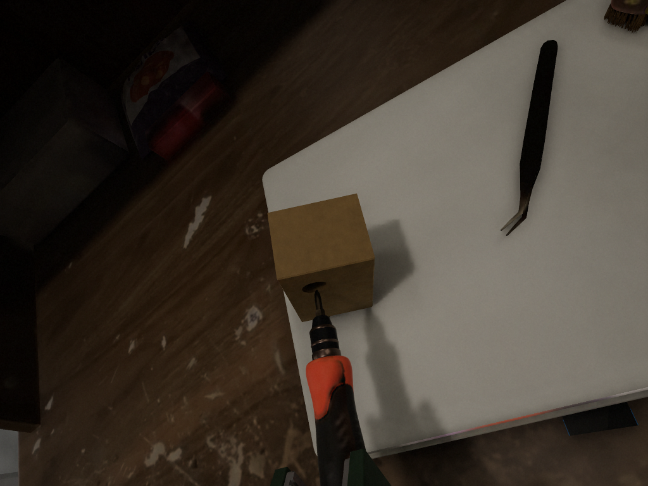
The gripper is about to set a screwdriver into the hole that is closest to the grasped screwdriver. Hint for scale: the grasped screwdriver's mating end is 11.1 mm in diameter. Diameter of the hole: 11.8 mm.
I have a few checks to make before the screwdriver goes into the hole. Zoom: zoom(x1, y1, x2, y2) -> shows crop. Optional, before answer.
zoom(270, 250, 390, 370)
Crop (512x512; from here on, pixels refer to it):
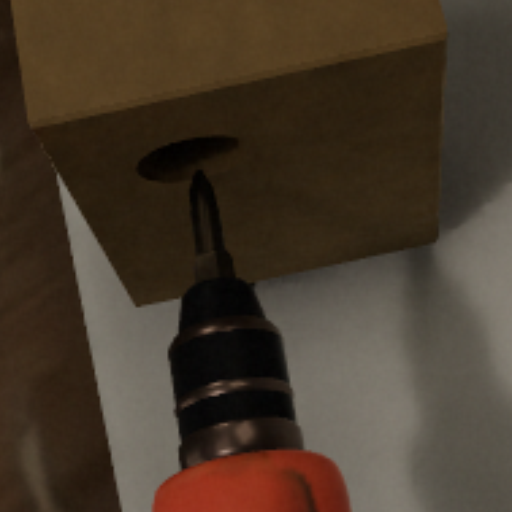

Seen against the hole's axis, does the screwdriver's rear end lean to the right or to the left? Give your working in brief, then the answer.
Leading end at (198, 171)
30 mm back along its center line: (243, 464)
If it were straight, that would be at (256, 468)
The difference has a component of 11.6 px to the left
At about 10.85 px/mm, that's 11.6 / 10.85 = 1.1 mm
Its rear end leans asin(1.1 / 30) = 2° that way, so its leading end points to the right
So: Left

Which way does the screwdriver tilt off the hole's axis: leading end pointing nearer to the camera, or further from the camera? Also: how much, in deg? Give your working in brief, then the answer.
Leading end at (198, 171)
30 mm back along its center line: (243, 464)
If it were straight, that would be at (256, 468)
The difference has a component of 4.9 px nearer to the camera
At about 2.03 px/mm, that's 4.9 / 2.03 = 2.4 mm
Its rear end leans asin(2.4 / 30) = 5° that way, so its leading end points further from the camera
So: Further, 5°

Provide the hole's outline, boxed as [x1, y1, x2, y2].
[136, 135, 250, 182]

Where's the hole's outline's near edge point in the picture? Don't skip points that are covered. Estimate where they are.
(189, 138)

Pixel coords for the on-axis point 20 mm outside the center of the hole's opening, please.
(230, 350)

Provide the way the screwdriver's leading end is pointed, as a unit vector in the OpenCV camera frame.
[-0.15, -0.84, 0.53]

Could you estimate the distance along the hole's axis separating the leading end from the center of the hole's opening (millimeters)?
1.4 mm

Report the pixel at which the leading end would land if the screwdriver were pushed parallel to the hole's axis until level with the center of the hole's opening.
(196, 158)
